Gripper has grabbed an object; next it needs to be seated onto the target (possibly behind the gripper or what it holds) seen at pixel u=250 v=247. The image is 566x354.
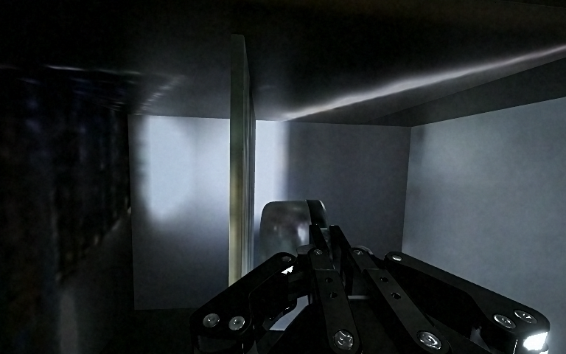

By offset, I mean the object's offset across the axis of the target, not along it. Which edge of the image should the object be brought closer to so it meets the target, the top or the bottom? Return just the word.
top

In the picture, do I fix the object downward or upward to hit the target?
Fix it upward in the picture.

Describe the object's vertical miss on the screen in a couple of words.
Too far down

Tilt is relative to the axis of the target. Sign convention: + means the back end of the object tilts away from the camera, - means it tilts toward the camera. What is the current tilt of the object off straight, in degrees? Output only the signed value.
-5

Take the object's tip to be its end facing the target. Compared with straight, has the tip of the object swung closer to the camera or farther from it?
farther
